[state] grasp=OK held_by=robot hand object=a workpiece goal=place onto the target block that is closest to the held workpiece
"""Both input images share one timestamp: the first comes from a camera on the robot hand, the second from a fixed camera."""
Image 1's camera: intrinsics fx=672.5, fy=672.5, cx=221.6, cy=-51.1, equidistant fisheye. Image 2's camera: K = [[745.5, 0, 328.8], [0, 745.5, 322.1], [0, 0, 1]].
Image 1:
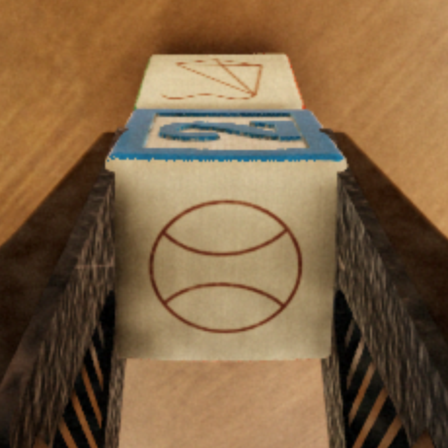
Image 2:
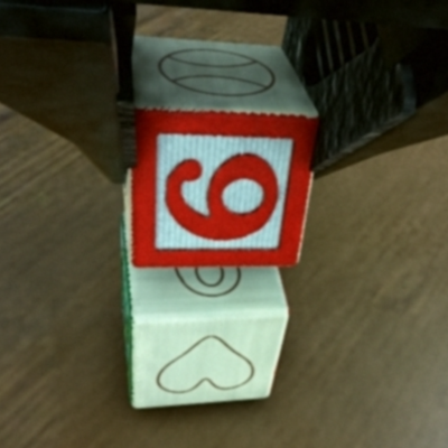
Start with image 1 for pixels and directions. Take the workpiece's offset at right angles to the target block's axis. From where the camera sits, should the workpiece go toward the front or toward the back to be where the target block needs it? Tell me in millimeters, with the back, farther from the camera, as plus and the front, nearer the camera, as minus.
+1.7 mm
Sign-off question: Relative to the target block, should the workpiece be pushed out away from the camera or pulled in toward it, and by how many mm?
Out away from the camera, 1.7 mm
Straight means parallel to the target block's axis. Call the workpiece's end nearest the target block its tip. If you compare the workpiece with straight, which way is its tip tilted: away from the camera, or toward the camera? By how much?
Away from the camera, 10 degrees
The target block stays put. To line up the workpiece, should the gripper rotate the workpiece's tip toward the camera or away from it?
Rotate the tip 10° toward the camera.
